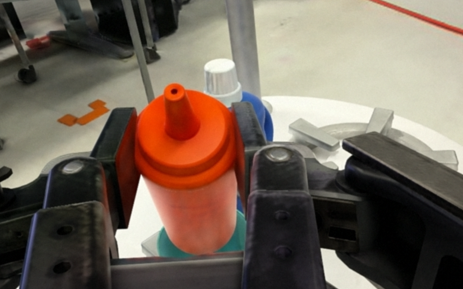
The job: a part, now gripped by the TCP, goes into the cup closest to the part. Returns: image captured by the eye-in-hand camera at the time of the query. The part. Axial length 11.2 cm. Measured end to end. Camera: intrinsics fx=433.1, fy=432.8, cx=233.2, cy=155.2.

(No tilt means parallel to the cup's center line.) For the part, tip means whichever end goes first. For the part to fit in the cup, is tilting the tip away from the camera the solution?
No
